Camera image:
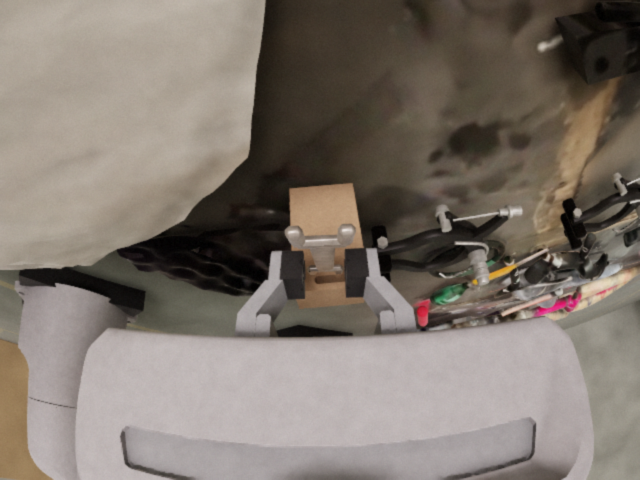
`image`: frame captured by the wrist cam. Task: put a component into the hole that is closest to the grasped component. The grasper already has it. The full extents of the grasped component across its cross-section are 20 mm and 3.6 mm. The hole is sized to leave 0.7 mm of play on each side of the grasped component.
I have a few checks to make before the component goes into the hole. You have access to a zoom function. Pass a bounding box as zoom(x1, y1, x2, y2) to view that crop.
zoom(230, 140, 390, 300)
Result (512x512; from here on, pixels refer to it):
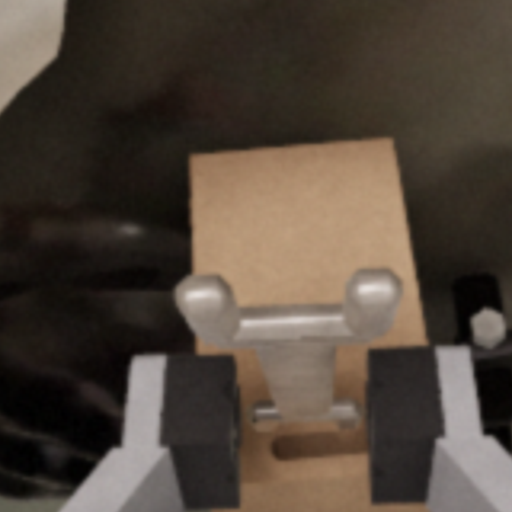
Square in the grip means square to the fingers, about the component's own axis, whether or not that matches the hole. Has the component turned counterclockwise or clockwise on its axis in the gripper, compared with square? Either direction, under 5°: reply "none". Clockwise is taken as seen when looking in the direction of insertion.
none
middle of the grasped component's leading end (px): x=306, y=421
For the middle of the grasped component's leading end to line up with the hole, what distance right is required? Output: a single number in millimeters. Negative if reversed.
4.0
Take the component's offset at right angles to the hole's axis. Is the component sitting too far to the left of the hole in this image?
Yes
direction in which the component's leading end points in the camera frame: [0.03, 0.21, 0.98]
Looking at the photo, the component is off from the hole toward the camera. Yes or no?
No
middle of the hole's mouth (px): x=328, y=443
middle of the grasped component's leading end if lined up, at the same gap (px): x=328, y=441
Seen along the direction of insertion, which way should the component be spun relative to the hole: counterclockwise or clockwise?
It should be spun counterclockwise.
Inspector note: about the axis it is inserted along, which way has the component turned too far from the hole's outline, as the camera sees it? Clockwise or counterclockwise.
clockwise
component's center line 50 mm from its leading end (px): x=300, y=379
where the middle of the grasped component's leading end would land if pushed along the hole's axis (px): x=306, y=423
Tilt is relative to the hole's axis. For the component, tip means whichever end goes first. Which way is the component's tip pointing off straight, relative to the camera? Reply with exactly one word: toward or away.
away
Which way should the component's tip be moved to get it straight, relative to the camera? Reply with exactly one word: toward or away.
toward
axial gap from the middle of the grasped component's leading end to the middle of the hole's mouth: 1.1 mm
